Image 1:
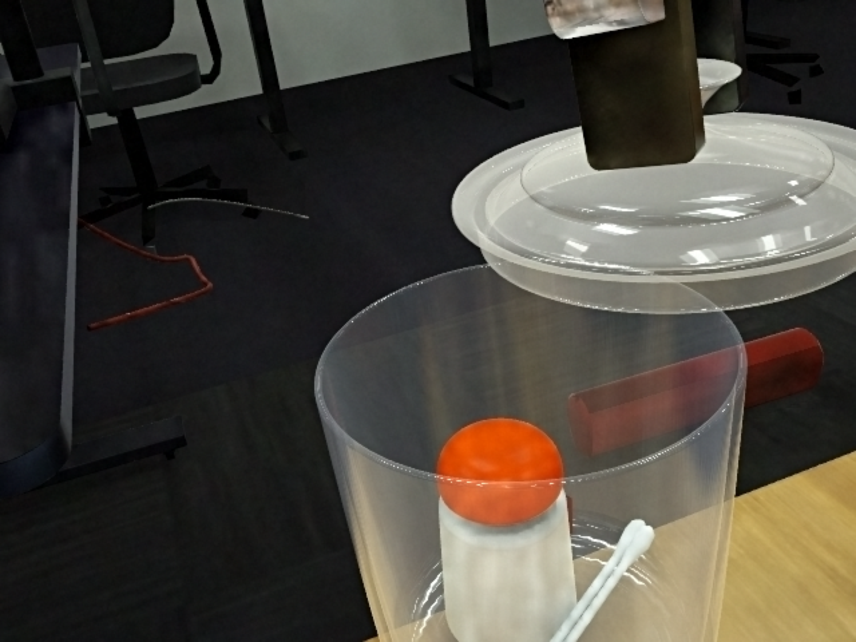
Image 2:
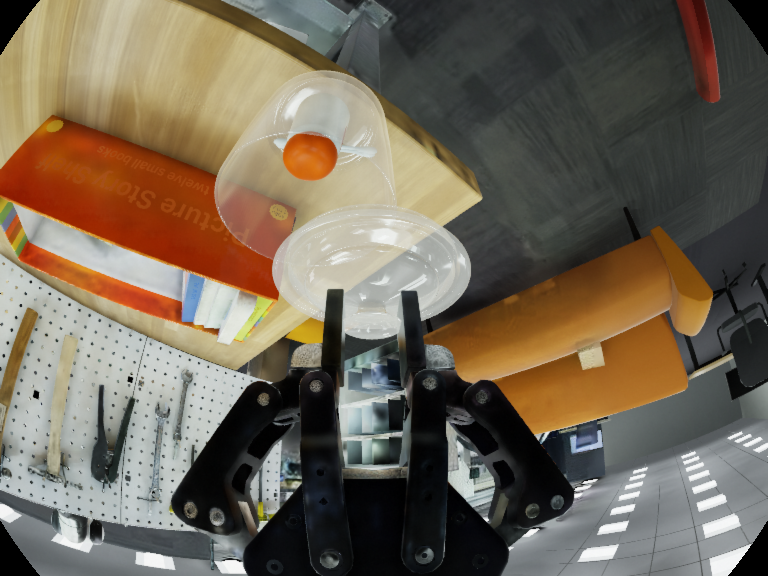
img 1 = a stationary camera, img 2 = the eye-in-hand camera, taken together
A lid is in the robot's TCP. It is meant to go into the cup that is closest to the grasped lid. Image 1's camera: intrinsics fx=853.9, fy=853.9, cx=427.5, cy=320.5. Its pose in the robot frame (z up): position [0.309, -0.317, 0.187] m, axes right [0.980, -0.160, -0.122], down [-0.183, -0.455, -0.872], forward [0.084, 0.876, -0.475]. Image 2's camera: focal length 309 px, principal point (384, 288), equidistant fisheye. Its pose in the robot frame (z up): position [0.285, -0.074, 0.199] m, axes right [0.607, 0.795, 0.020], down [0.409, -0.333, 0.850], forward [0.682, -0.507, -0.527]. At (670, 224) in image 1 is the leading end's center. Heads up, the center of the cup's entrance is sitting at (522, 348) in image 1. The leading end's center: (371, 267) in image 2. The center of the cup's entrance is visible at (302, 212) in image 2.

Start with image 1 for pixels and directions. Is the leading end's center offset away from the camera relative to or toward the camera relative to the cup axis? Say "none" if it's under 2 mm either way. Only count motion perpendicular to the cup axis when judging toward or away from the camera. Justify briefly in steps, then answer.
Image 1: leading end at (670, 224), cup at (522, 348)
Image 2: leading end at (371, 267), cup at (302, 212)
Let g be the gap along the axis, d the offset away from image 1's camera, and s the offset to the right in image 1
s ≈ 31.9 mm
In image 1 it looks 24.6 mm out along the axis: 0.86 g + 0.51 d - 0.05 s = 24.6
In image 2 it looks 19.2 mm out along the axis: 0.71 g - 0.44 d + 0.55 s = 19.2
Solving: g = 16.7 mm, d = 23.2 mm
So: away

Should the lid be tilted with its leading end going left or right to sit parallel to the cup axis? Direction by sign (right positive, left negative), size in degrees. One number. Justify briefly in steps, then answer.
Leading end at (670, 224)
10 mm back along its center line: (669, 181)
If it were straight, that would be at (670, 181)
The difference has a component of 0.9 px left
At about 4.88 px/mm, that's 0.9 / 4.88 = 0.2 mm
Its back end leans asin(0.2 / 10) = 1° that way, so its leading end points right
So: -1
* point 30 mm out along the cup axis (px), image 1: (512, 217)
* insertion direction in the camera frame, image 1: [0.12, 0.87, 0.47]
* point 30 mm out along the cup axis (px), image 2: (292, 262)
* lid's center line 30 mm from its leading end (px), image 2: (371, 321)
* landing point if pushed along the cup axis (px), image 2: (371, 240)
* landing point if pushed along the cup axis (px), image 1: (669, 293)
